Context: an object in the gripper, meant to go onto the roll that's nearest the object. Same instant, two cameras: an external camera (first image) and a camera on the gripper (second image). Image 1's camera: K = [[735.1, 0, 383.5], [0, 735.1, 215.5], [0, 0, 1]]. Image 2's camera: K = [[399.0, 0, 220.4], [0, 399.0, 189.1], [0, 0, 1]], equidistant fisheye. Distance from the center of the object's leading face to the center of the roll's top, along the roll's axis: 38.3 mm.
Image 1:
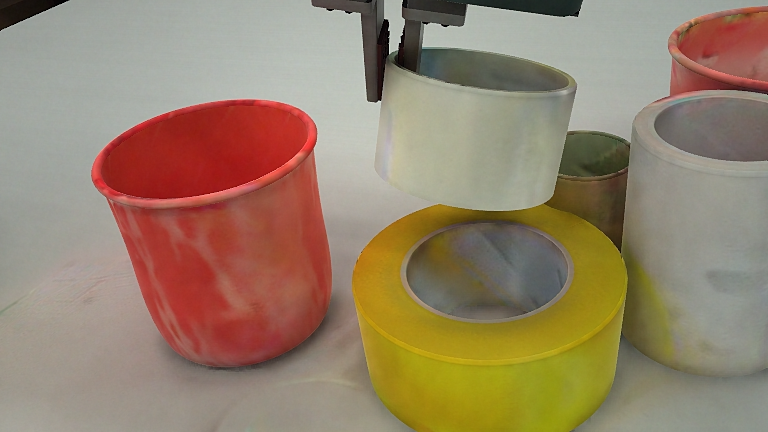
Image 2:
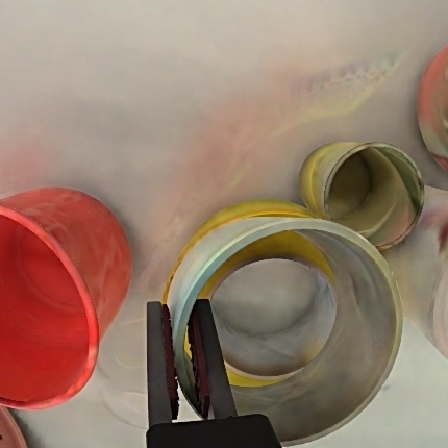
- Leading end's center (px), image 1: (463, 174)
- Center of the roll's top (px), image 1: (485, 266)
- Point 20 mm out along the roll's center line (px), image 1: (484, 233)
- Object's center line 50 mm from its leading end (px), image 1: (479, 76)
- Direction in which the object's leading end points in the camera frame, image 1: [-0.11, 0.91, 0.40]
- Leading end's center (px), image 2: (260, 309)
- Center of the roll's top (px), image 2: (273, 322)
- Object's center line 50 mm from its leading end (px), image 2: (296, 340)
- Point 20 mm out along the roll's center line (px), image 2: (277, 337)
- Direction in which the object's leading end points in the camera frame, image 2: [-0.17, 0.06, 0.98]
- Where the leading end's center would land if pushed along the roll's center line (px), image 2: (254, 282)
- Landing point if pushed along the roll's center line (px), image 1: (466, 237)

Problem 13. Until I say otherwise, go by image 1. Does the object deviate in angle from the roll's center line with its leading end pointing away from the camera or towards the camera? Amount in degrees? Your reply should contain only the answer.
Towards, 10 degrees

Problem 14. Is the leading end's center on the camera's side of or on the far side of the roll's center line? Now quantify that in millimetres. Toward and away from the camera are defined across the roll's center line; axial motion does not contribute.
Far side, 27 mm

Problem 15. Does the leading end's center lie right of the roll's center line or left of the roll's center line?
Left

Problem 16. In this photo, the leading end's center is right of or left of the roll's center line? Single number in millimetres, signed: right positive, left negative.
-9

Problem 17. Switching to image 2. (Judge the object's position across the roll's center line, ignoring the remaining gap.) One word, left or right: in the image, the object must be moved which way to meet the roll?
right

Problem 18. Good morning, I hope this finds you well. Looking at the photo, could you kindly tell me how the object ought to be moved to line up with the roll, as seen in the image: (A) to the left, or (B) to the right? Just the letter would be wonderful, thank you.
B
